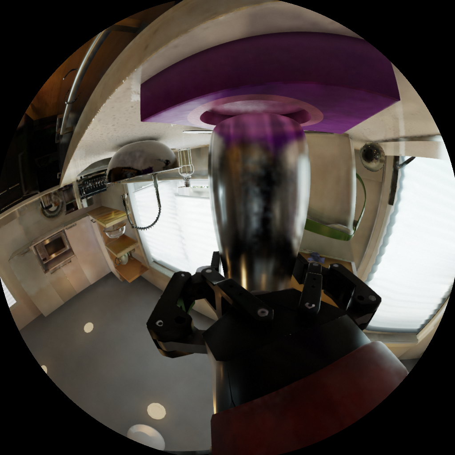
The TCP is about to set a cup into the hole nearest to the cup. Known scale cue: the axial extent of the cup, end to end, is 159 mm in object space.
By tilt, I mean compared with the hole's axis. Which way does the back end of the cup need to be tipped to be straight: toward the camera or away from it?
The back end needs to be tipped away from the camera.

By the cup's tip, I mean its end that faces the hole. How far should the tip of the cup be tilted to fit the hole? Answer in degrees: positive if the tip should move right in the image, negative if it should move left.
+2°

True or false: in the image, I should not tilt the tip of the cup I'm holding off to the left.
True

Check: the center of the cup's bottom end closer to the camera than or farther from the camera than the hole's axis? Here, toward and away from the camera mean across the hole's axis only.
farther
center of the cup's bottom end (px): (257, 129)
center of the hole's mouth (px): (256, 117)
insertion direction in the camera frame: [-0.06, -0.90, -0.42]
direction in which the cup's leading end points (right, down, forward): [-0.05, -0.96, -0.27]
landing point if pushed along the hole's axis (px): (257, 121)
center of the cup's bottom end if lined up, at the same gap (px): (256, 127)
